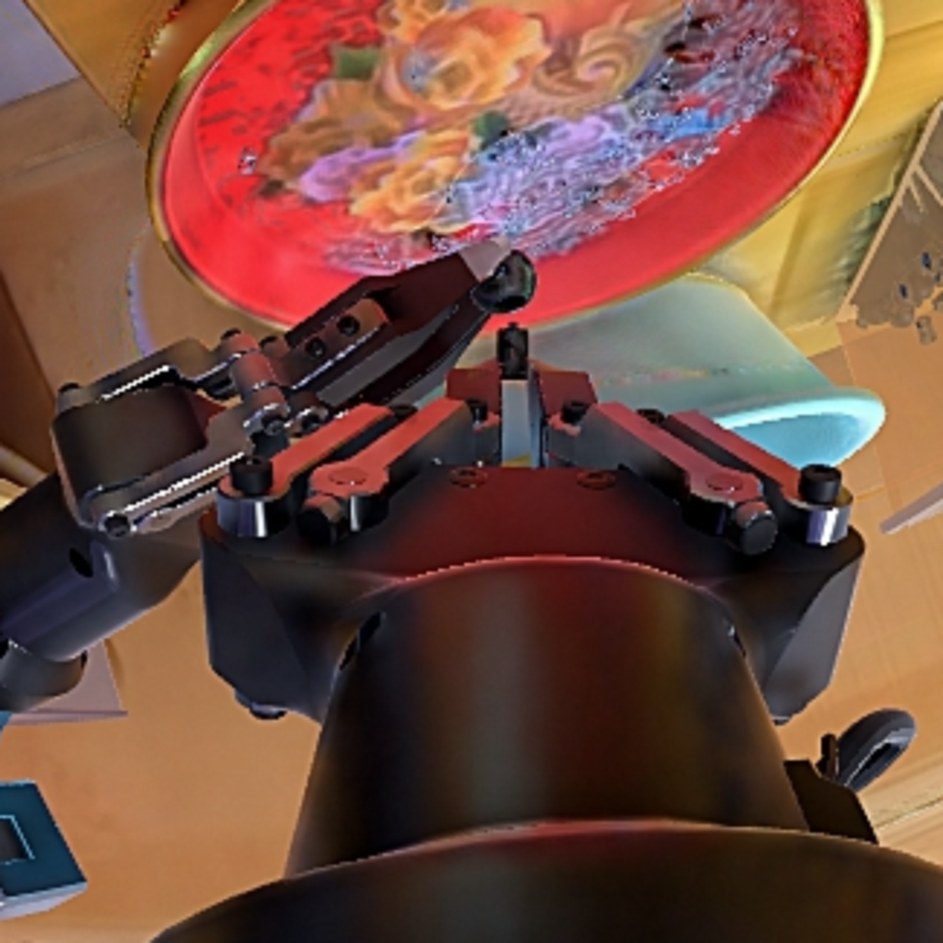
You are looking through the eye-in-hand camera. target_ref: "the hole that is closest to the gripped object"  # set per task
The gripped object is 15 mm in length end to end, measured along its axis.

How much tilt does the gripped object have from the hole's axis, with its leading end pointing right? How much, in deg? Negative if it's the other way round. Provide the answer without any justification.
17

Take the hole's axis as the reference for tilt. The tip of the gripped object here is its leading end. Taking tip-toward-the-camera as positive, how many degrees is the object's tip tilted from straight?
14 degrees

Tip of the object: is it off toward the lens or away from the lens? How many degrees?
Toward the lens, 14°
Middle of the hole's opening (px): (509, 304)
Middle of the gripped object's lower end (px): (513, 322)
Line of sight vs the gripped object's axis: 82°
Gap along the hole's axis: 4.2 mm
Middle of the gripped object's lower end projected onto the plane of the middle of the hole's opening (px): (509, 307)
